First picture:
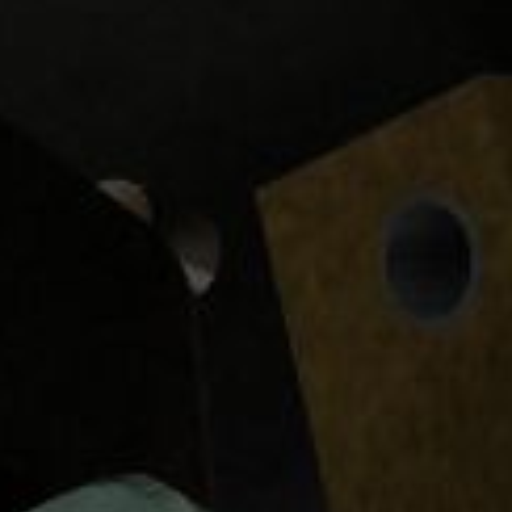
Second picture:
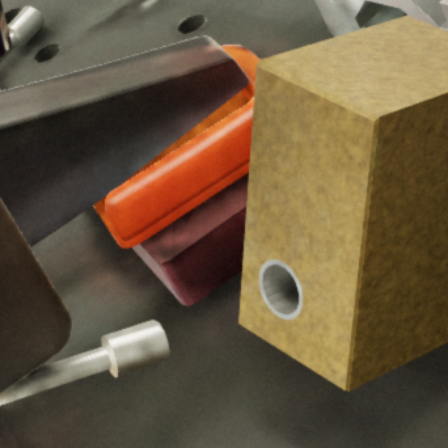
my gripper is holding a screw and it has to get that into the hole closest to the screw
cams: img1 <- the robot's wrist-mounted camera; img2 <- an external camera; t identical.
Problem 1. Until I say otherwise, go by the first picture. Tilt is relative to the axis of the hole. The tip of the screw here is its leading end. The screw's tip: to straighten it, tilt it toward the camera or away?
Toward, by 14°.
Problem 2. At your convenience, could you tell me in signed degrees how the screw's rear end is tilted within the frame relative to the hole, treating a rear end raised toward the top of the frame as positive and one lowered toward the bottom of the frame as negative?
+13°
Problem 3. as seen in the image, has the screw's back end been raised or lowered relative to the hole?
it's been raised.
